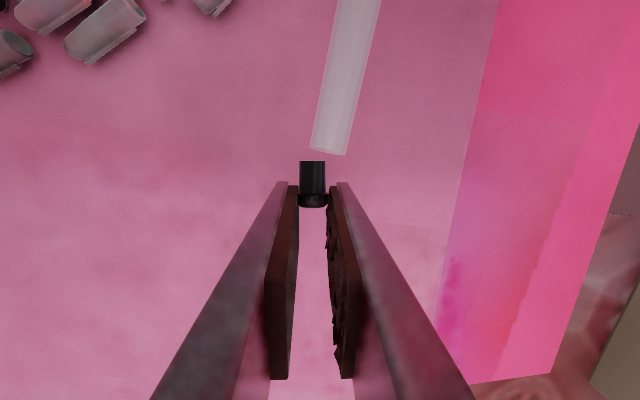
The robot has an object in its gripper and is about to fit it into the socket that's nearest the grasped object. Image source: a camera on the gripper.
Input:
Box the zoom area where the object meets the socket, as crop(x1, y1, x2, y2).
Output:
crop(240, 120, 360, 240)
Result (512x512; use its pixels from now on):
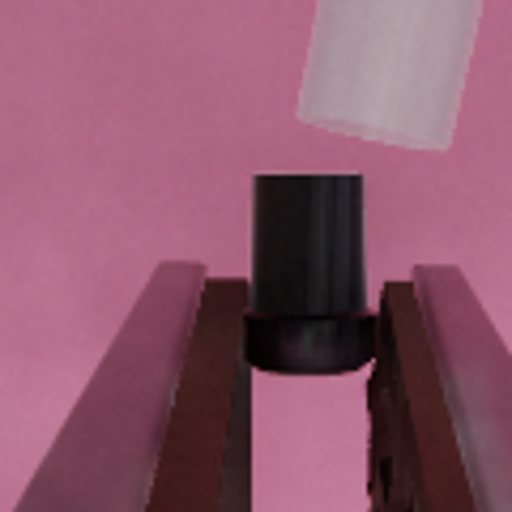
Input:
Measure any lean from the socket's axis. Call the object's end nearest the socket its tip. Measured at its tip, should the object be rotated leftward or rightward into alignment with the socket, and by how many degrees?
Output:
Rightward, 12.0°
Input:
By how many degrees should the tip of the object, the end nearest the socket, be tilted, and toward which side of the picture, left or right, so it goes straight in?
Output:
12.0° to the right
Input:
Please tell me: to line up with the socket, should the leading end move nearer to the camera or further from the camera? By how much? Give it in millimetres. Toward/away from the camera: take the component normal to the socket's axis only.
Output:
Can't tell exactly from this view: probably between 8 mm nearer and 3 mm further. A closer look or another angle would help.
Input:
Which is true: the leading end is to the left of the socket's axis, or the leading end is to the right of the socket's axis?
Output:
left
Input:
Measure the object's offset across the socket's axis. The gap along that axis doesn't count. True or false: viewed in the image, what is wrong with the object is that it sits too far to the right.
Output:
False
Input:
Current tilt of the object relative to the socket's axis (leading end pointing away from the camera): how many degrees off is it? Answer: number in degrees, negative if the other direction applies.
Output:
7.6
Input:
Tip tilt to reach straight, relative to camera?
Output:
7.6° toward the camera.
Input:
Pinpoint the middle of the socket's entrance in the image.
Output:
(372, 132)
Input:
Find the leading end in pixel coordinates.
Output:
(308, 174)
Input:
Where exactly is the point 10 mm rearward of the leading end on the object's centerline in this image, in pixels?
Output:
(309, 335)
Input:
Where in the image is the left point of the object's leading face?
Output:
(250, 174)
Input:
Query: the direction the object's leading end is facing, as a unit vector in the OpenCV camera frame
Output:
[0.00, -0.99, -0.15]
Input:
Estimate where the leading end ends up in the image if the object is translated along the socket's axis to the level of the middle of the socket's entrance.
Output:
(318, 121)
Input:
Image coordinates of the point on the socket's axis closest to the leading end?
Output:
(361, 184)
